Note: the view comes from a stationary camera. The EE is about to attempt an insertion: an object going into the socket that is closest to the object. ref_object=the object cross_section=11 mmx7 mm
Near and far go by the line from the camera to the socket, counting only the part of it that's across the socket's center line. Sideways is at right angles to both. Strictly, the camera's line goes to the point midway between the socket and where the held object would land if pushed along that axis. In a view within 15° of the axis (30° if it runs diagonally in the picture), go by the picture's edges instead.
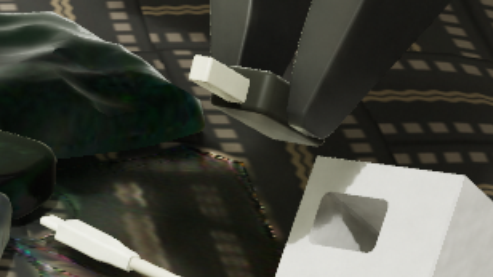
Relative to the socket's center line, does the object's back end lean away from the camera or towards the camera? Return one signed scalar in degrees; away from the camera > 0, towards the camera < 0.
-11

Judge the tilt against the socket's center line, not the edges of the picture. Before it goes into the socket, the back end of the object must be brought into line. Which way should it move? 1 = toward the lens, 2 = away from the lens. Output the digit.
2

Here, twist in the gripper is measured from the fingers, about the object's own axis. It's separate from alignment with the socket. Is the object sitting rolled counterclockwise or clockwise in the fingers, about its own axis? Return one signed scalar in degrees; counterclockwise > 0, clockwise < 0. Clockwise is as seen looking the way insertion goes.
4

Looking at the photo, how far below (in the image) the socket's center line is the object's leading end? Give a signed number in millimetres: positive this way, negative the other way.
-7.9

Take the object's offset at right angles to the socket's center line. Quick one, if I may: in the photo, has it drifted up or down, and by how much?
Up, 7.9 mm

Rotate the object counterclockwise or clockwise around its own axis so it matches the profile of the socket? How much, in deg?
0°

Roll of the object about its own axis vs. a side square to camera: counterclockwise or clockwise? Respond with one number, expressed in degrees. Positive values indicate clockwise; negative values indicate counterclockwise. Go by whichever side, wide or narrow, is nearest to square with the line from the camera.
-18
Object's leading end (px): (303, 124)
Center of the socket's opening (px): (348, 221)
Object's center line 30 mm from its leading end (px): (221, 77)
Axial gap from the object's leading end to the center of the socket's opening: 20.7 mm
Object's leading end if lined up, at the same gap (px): (290, 174)
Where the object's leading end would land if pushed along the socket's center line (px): (360, 174)
